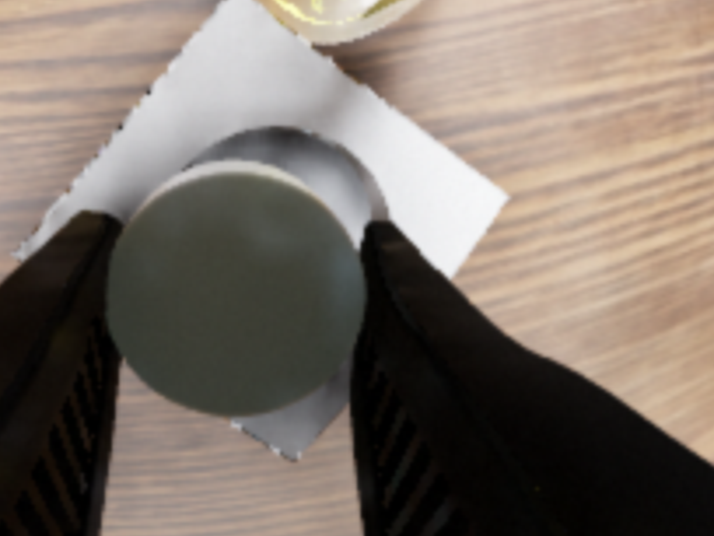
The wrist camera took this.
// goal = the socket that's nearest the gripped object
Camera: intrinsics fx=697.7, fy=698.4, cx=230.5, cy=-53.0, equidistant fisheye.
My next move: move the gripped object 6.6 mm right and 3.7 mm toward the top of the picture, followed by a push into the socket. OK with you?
Yes. It's already straight, so go ahead.
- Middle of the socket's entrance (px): [275, 243]
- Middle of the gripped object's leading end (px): [233, 268]
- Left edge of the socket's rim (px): [155, 243]
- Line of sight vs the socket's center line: 11 degrees
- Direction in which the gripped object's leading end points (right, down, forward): [0.00, 0.25, 0.97]
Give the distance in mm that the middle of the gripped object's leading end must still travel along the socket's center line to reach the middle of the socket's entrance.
Can't tell exactly when looking along the axis: roughly 0 to 3 mm. A side view would settle it.
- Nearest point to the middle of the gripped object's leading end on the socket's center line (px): [276, 245]
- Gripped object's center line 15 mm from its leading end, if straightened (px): [236, 291]
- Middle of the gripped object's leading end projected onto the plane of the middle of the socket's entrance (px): [233, 266]
